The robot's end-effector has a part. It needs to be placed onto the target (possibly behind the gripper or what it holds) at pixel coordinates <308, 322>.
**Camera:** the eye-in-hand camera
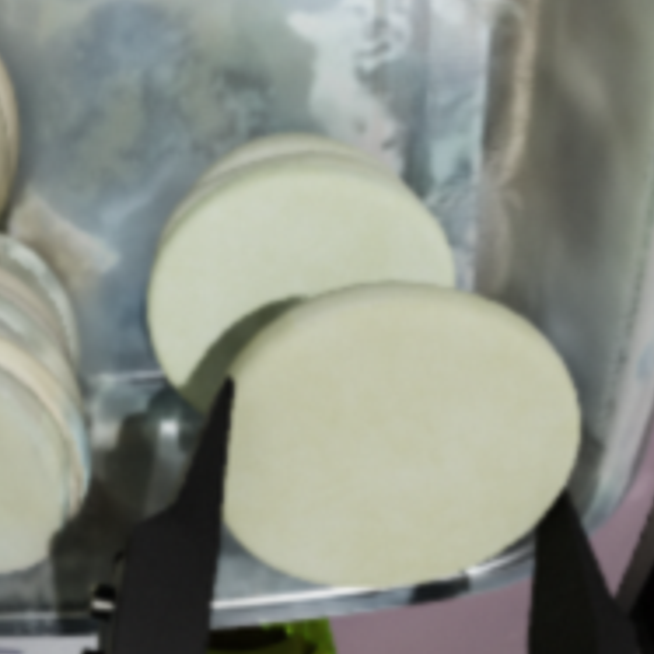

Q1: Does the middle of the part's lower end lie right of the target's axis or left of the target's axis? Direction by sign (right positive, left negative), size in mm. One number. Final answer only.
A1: +11.3

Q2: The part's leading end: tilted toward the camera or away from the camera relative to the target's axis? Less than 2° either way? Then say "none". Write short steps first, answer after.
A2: If it were straight, the part would be seen about 40° from end-on
It's seen about 40° from end-on
Its rear end leans 40 - 40 = 0°
=> none

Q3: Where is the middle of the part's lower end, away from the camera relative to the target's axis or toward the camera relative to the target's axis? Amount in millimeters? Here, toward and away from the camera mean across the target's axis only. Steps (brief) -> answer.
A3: Leading end at [395, 442], target at [308, 322]
Gap along the axis ≈ 35.2 mm
Pushed straight on, it lands at [365, 355]
Its miss has a component of 47.3 px away from the camera
Scale that way ≈ 3.59 px/mm
Offset = 47.3 / 3.59 = 13.2 mm
=> 13.2 mm away

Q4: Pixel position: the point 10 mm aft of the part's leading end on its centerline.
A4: [405, 474]

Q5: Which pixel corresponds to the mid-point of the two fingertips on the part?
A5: [409, 423]

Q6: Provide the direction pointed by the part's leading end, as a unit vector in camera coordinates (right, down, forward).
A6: [-0.20, -0.54, 0.82]

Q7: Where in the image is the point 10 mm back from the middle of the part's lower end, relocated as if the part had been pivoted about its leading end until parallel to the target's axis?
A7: [406, 473]
